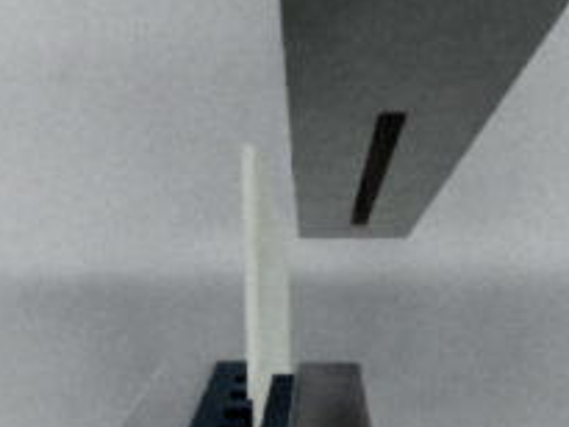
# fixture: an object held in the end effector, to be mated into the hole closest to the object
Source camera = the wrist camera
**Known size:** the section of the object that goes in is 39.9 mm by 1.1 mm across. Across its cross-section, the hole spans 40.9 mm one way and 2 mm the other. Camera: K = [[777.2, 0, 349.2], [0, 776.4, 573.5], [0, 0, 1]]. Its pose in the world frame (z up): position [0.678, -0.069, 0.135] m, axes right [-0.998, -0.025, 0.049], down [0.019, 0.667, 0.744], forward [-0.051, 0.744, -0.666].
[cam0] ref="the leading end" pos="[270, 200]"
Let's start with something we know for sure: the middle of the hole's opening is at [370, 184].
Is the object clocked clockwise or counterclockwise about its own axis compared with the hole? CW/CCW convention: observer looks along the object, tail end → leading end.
counterclockwise
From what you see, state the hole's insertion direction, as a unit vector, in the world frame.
[0.01, -0.83, -0.56]
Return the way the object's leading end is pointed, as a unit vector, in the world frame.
[-0.01, -0.84, -0.54]
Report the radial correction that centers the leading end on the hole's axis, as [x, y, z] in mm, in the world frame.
[-9.6, -1.4, 2.0]
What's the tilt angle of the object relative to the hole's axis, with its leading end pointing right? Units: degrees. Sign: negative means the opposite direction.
1
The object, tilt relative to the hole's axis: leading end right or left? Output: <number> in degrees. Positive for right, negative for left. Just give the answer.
1
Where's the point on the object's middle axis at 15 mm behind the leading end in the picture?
[273, 360]
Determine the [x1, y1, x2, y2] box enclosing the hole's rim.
[349, 112, 408, 225]
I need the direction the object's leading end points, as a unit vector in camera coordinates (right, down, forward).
[0.01, -0.96, -0.26]
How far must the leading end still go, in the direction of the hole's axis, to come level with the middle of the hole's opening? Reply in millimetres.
0.9 mm
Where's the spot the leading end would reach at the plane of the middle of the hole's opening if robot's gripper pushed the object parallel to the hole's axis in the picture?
[270, 190]
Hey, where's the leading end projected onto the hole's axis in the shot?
[370, 194]
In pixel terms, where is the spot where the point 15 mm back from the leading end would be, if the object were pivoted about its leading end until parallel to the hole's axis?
[276, 360]
